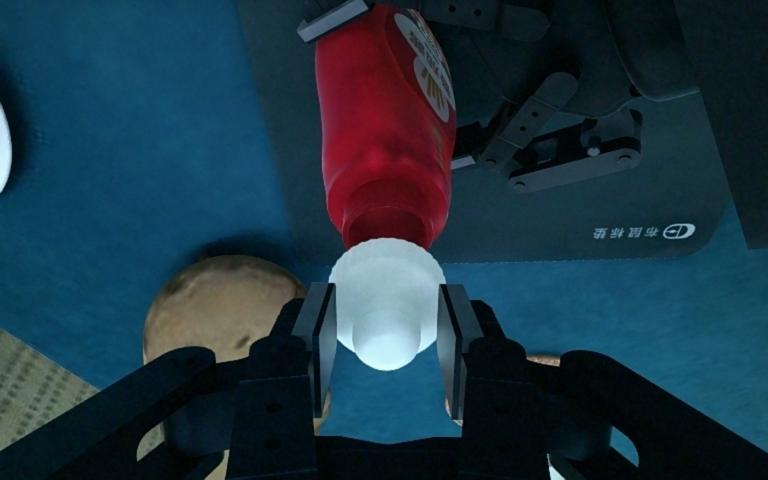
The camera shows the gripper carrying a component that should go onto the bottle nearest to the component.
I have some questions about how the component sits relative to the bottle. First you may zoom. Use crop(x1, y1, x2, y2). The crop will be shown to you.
crop(240, 130, 520, 410)
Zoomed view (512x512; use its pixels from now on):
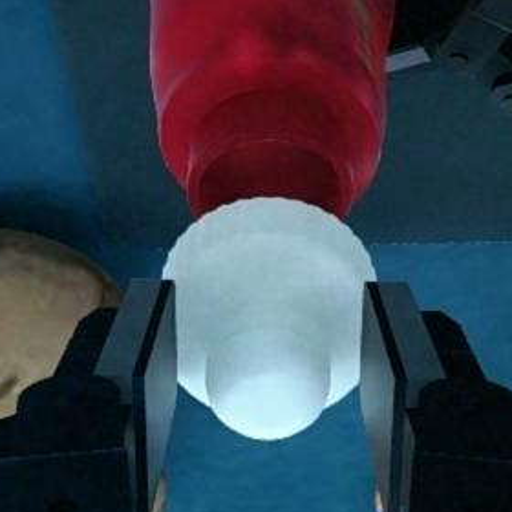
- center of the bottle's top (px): (270, 196)
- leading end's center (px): (268, 292)
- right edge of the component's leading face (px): (377, 293)
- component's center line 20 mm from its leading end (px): (268, 358)
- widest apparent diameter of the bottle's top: 167 px
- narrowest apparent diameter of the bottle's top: 120 px
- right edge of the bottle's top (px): (354, 197)
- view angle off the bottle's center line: 44°
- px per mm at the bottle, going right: 5.6
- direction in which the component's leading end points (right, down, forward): [0.01, -0.44, 0.90]
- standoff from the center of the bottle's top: 12 mm
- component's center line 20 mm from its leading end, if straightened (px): (268, 385)
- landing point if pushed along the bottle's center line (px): (269, 243)
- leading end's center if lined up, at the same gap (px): (269, 245)
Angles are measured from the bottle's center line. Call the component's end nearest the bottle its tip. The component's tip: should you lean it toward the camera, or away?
toward
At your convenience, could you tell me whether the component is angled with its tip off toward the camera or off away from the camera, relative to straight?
Away
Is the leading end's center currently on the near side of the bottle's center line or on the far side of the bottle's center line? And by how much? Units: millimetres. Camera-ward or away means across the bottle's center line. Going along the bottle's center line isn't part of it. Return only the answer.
far side, 12 mm
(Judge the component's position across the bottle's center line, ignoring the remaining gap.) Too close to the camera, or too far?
Too far.
